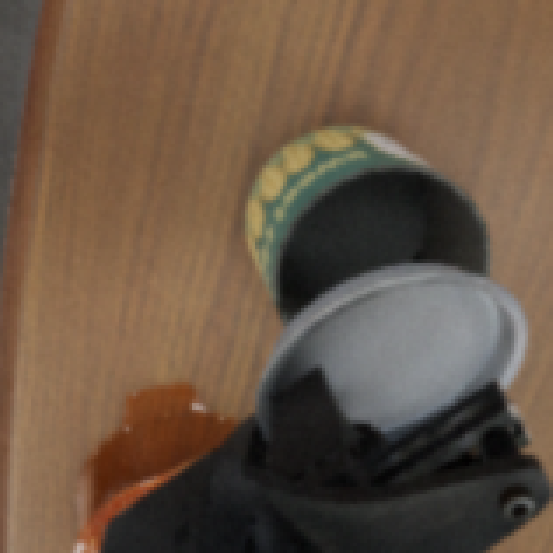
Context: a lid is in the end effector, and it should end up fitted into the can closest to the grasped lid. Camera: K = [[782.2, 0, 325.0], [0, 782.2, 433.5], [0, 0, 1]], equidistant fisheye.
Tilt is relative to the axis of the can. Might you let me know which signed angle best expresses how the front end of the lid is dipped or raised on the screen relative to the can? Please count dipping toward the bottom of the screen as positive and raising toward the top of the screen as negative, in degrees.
-20°
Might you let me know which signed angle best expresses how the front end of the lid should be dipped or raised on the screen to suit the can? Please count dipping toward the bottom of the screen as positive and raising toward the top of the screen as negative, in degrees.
+20°
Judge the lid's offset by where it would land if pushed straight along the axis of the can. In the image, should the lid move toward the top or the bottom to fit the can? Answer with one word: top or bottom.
top
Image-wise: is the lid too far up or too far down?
Too far down
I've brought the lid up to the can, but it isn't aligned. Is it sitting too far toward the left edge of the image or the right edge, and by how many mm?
The left edge, 13.0 mm
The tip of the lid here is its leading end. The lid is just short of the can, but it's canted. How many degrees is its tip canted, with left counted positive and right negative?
+3°
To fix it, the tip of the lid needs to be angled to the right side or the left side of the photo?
It needs to be angled to the right side.
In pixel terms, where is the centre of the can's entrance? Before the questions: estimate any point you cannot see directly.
x=386, y=273
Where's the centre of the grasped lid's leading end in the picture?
x=385, y=356
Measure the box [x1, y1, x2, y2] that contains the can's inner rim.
[279, 168, 486, 370]
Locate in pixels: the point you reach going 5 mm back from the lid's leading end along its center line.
x=392, y=371
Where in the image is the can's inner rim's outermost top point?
x=390, y=167
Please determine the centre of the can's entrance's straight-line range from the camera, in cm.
22.4 cm
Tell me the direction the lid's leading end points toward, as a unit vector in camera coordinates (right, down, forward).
[-0.28, -0.78, 0.55]
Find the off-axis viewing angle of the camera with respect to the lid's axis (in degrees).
53
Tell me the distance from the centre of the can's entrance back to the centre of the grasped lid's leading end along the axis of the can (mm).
40.8
